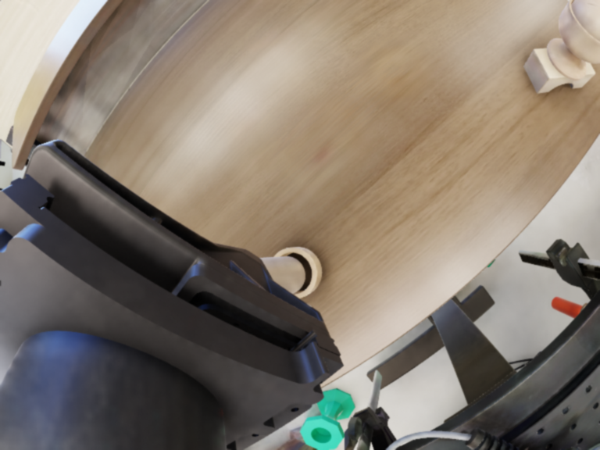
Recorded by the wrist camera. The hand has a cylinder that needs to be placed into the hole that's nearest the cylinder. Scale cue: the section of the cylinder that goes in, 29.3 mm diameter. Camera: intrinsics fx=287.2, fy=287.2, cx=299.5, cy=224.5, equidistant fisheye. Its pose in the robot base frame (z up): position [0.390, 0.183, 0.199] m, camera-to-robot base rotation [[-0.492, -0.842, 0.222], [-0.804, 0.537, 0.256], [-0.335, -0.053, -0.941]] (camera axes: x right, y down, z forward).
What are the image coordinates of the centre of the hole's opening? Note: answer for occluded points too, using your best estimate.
[291, 273]

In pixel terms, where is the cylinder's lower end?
[287, 275]

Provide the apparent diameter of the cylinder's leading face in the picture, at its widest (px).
37

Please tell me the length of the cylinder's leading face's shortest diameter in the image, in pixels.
35

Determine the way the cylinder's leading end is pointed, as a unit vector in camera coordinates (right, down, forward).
[0.33, 0.08, 0.94]

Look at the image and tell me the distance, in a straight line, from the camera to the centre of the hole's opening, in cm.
22.4 cm

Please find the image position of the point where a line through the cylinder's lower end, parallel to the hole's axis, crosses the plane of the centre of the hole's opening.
[288, 275]

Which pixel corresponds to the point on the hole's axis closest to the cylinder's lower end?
[291, 273]

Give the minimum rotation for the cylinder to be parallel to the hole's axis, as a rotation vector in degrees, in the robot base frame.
[-1, -1, 0]

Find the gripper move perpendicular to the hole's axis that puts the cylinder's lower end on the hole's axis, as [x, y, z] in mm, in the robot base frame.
[-0.6, -3.5, 0.0]

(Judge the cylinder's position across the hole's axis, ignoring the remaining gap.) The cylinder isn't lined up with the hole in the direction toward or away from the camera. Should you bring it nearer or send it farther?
Nearer

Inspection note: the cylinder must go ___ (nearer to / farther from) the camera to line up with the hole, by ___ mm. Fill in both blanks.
Nearer to, 4 mm
